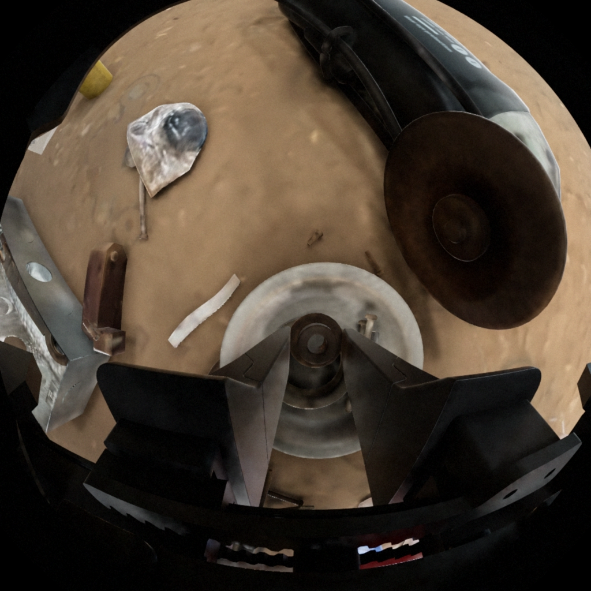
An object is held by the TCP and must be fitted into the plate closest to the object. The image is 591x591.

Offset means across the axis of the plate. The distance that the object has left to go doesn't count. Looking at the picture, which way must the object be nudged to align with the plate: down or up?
Down

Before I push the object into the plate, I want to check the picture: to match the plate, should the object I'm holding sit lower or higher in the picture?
lower

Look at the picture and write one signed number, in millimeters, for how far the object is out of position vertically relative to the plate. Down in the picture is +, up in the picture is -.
-16 mm

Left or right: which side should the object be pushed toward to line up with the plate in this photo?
right

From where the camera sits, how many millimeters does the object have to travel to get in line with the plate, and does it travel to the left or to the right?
5 mm, to the right

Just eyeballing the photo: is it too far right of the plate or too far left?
It's too far left.
